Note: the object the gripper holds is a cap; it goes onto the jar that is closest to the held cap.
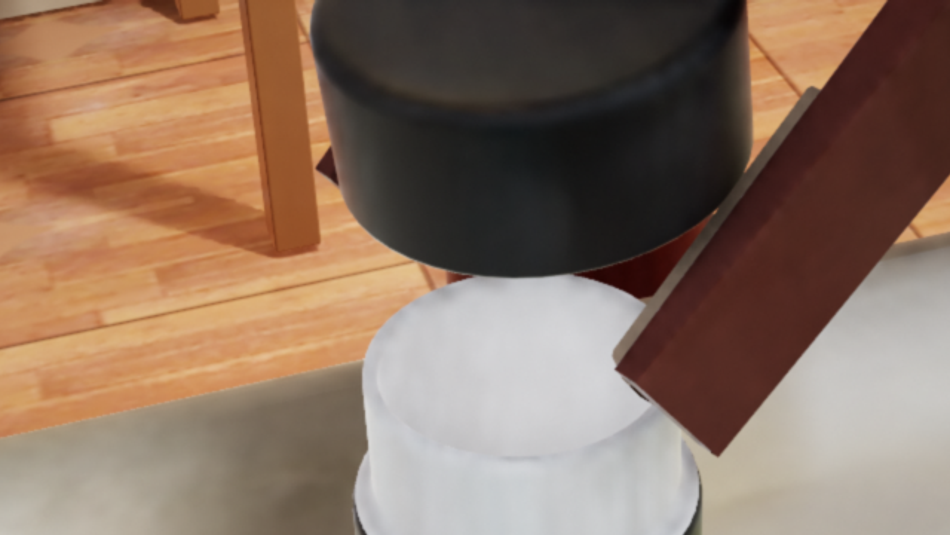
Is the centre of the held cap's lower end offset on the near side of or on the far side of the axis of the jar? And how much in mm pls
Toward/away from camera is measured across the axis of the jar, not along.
Near side, 3.1 mm

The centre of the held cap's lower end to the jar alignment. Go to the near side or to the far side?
Far side

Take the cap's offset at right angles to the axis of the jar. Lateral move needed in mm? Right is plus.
-3.9 mm

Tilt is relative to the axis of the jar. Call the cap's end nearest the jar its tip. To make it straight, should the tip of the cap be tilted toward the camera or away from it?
The tip should be tilted 3.6° toward the camera.

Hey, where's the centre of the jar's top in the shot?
[521, 360]

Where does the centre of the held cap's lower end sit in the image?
[543, 148]

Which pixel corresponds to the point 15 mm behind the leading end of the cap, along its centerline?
[530, 43]

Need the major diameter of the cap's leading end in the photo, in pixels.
417 px

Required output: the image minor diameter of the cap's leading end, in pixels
241 px

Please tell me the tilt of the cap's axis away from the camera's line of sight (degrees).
54.7 degrees

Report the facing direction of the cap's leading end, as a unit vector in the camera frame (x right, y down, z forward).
[0.14, 0.76, 0.63]

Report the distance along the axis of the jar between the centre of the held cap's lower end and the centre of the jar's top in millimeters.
34.3 mm

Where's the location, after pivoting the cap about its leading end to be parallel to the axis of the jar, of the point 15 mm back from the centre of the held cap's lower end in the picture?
[539, 38]
